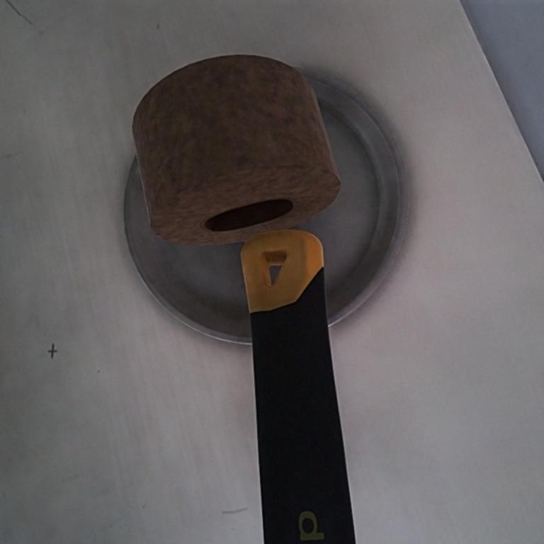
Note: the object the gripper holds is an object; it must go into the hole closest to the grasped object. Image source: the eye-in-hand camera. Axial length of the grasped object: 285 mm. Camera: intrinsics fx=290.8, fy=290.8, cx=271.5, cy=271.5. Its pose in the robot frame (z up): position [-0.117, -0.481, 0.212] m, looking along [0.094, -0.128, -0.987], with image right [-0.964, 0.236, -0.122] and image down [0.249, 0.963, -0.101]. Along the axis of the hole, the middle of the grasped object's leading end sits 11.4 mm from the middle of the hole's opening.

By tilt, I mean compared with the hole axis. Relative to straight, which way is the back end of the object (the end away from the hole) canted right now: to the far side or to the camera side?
Camera side
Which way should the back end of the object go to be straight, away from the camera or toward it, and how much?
Away from the camera, 8.3 degrees.
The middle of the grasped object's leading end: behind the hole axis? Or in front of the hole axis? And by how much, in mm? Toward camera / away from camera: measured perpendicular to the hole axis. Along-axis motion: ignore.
3.7 mm behind
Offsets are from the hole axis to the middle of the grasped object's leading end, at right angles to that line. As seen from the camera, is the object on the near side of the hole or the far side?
far
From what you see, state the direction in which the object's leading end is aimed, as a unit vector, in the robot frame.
[-0.15, -0.98, -0.15]
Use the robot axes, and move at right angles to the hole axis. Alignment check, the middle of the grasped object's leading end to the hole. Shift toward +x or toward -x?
+x
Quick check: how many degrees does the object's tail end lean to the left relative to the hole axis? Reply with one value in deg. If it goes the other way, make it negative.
9.2
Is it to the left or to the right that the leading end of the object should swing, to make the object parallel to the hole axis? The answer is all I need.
left
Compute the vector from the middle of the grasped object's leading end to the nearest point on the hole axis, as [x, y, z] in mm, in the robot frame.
[11.0, 0.0, 4.6]
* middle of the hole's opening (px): (249, 216)
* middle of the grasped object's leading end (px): (279, 236)
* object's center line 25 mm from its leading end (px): (284, 289)
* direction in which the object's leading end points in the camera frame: [-0.07, -0.96, 0.26]
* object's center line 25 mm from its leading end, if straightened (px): (293, 289)
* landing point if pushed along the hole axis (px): (274, 213)
